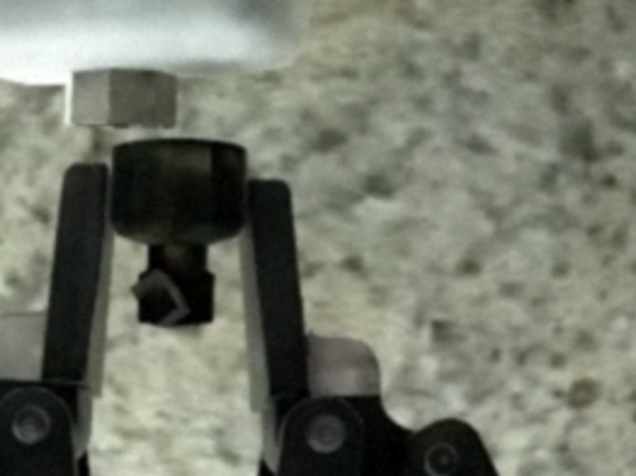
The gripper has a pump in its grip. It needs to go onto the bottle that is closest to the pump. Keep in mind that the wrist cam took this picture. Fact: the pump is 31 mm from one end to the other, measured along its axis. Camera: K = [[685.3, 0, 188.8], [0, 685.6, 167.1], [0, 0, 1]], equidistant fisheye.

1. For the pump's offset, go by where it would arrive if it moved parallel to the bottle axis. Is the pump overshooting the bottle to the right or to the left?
right
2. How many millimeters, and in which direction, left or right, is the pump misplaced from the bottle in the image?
10.6 mm, right
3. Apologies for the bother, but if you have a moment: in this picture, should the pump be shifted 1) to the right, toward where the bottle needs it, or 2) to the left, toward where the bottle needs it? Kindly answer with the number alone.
2
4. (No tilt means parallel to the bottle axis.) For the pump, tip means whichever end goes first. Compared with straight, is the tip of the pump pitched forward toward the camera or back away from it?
The tip is pitched back away from the camera.
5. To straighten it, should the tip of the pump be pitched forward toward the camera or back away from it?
The tip should be pitched forward toward the camera.
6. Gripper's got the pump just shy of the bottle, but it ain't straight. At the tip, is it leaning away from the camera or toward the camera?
Away
